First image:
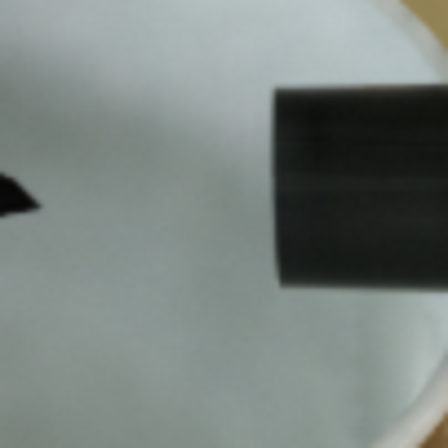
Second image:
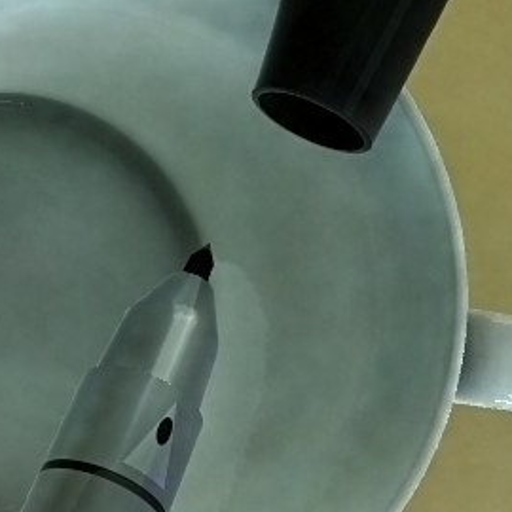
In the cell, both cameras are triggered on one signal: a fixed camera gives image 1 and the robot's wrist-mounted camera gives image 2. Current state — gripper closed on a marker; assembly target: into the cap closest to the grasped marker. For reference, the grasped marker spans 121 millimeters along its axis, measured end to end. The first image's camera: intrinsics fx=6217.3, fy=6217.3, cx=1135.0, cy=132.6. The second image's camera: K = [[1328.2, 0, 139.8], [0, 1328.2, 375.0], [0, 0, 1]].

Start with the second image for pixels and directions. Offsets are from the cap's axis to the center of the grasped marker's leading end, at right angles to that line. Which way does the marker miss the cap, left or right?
left
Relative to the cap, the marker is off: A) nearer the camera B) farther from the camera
B
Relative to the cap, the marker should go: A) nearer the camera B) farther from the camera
A
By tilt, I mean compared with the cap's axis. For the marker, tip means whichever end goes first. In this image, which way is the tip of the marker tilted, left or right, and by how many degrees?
Left, 3.3 degrees
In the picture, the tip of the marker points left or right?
left
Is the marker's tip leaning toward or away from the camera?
It's leaning away from the camera.
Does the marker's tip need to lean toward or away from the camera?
It needs to lean toward the camera.
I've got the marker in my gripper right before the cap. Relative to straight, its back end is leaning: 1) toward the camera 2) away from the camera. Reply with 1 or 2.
1
